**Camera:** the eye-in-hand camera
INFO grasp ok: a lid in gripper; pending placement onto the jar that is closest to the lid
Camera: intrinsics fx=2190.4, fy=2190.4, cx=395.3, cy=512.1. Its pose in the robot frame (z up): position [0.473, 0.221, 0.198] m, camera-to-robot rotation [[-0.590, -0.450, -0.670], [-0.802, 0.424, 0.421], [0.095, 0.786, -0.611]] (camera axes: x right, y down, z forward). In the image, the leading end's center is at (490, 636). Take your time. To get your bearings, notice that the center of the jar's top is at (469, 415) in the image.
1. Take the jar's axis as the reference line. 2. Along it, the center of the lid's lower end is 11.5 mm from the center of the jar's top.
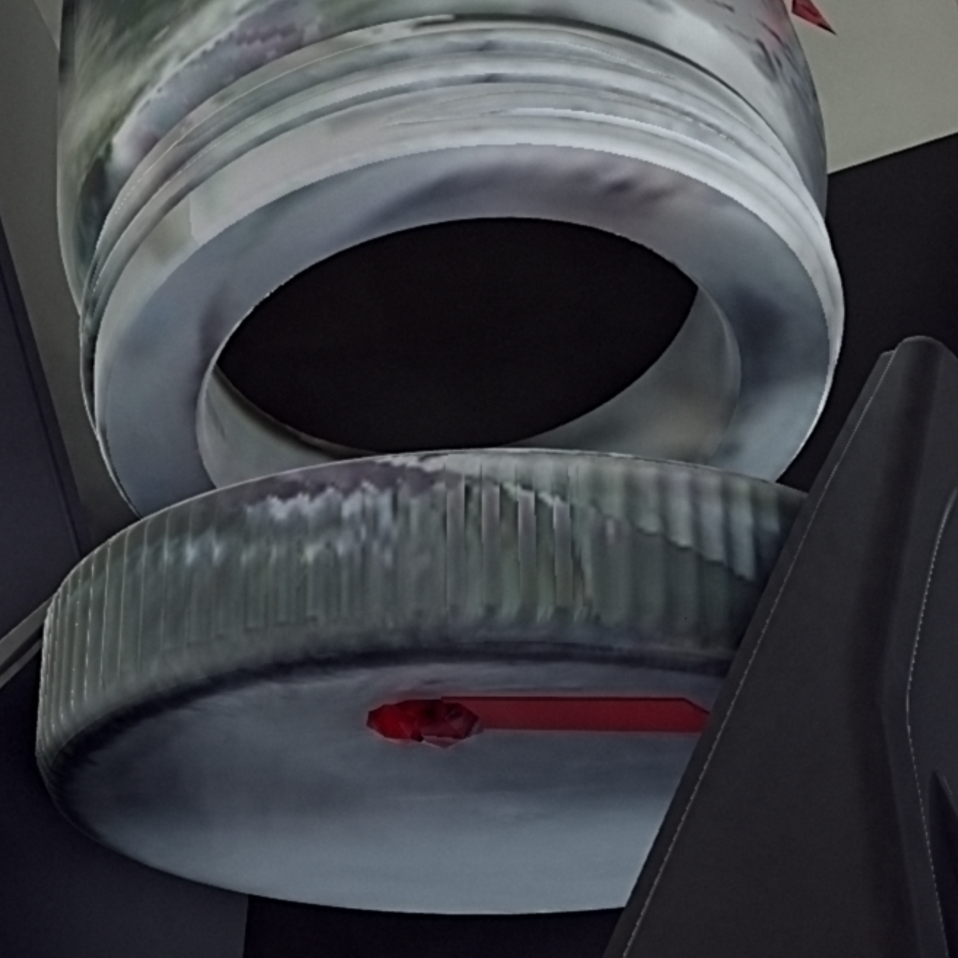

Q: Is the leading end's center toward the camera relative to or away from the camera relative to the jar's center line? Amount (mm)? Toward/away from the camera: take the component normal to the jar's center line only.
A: Away, 6.9 mm
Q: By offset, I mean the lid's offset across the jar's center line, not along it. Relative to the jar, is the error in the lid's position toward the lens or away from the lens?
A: Away from the lens
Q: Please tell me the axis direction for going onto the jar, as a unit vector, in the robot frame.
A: [0.00, 0.00, -1.00]
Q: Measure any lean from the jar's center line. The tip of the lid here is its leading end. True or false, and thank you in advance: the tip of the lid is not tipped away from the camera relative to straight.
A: True
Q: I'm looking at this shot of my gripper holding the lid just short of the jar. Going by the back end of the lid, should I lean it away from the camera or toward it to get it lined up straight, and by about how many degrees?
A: Toward the camera, 13°
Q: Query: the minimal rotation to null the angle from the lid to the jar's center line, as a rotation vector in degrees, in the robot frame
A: [12, 8, 0]
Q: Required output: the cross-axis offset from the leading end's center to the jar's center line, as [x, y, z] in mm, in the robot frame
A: [5.6, -4.0, 0.0]
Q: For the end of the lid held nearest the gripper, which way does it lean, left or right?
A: left
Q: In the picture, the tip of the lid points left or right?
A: right
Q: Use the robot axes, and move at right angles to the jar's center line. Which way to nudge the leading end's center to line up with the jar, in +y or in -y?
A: -y
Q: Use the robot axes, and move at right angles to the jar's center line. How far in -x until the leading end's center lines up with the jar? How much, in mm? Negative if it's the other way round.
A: -5.6
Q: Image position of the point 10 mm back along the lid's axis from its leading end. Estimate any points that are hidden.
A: (493, 798)
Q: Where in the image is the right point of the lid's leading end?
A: (939, 621)
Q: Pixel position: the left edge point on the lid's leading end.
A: (58, 651)
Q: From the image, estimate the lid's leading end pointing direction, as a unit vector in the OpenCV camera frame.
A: [0.00, -0.91, 0.41]
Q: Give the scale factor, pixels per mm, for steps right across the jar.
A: 16.6
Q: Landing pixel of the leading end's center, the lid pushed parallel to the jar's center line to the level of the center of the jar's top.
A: (468, 486)
